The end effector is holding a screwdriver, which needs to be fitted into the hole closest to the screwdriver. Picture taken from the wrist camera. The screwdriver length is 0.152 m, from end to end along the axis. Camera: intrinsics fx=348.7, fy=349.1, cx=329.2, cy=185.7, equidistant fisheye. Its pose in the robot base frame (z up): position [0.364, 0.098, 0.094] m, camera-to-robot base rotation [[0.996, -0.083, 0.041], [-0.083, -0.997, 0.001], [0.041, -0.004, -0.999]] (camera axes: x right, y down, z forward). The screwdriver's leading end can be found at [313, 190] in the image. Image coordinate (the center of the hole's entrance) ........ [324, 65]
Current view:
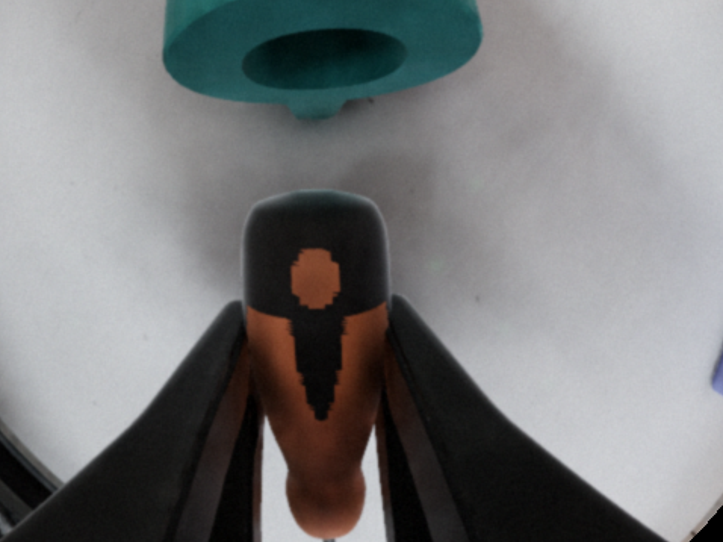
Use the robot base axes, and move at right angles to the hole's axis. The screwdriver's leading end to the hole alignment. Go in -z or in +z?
+z
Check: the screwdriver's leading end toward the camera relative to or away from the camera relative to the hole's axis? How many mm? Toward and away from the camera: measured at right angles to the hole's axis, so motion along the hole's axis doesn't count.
2.6 mm away
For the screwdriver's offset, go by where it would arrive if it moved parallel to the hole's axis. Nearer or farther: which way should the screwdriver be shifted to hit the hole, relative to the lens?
Nearer
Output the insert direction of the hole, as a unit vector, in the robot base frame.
[0.00, 1.00, 0.00]
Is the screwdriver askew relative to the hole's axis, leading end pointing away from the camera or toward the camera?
Toward
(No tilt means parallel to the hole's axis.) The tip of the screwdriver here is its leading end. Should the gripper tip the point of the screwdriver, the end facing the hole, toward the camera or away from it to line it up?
Away from it
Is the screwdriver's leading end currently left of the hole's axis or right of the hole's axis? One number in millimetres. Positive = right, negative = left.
-3.2
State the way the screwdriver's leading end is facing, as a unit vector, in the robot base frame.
[0.06, 1.00, 0.08]
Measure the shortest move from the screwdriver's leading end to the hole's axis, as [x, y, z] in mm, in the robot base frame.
[3.1, 0.0, 2.7]
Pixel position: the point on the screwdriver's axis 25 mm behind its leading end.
[318, 339]
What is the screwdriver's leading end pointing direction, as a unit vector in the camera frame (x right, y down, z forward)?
[-0.02, -1.00, -0.07]
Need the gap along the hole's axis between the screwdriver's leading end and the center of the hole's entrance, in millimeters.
18.5
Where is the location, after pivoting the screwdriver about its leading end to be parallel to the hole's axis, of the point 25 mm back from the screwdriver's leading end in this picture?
[327, 344]
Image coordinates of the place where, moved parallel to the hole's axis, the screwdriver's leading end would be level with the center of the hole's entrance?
[304, 72]
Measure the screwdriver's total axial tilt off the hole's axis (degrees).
6
